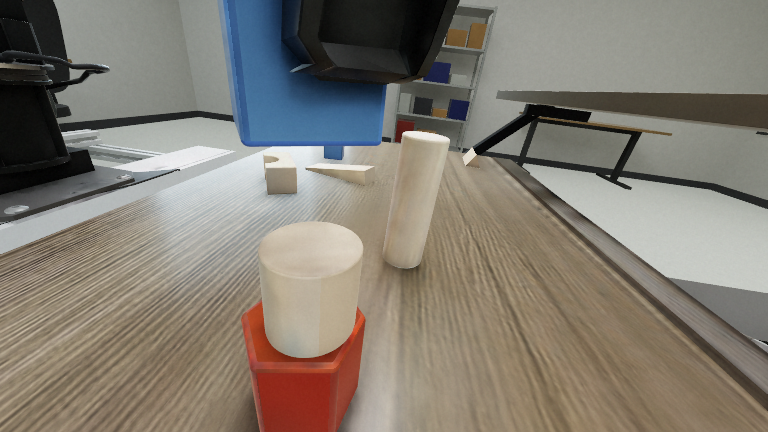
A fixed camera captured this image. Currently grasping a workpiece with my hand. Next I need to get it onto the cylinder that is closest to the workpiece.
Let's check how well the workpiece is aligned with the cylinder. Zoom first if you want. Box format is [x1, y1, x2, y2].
[160, 50, 540, 430]
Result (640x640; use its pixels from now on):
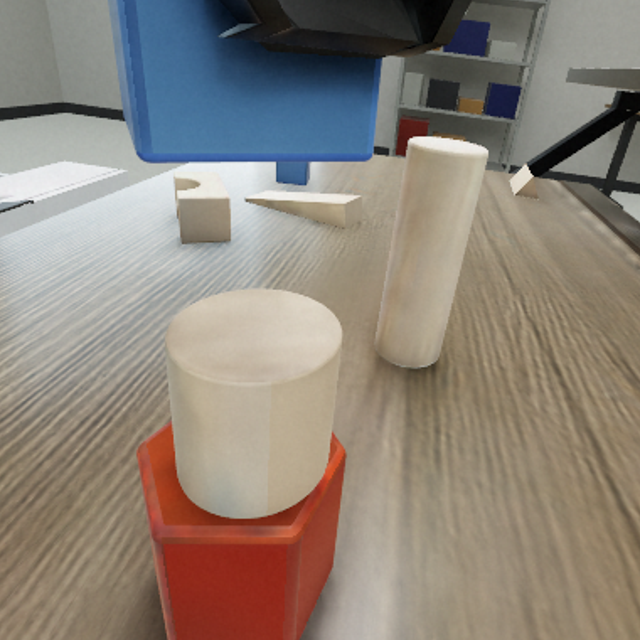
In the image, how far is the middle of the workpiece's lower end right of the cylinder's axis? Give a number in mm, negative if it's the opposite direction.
-2
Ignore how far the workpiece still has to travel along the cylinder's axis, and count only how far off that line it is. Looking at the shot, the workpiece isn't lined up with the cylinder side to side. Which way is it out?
Left
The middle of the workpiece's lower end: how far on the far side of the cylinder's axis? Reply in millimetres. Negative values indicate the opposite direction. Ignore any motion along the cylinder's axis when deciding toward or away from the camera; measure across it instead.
2
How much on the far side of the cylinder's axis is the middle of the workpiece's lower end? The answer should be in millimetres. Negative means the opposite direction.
2
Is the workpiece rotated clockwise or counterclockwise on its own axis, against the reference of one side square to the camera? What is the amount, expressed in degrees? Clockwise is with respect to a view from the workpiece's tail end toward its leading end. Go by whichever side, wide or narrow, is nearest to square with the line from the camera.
14 degrees counterclockwise
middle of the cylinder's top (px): (257, 327)
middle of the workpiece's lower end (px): (240, 140)
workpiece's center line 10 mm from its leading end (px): (238, 62)
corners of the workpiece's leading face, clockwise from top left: (123, 119), (297, 125), (376, 163), (138, 165)
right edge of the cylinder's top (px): (342, 324)
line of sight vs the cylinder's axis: 57 degrees
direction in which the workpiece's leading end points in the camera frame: [-0.10, 0.89, 0.44]
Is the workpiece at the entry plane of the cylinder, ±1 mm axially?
no
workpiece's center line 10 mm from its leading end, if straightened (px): (239, 62)
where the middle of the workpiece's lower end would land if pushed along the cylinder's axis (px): (243, 320)
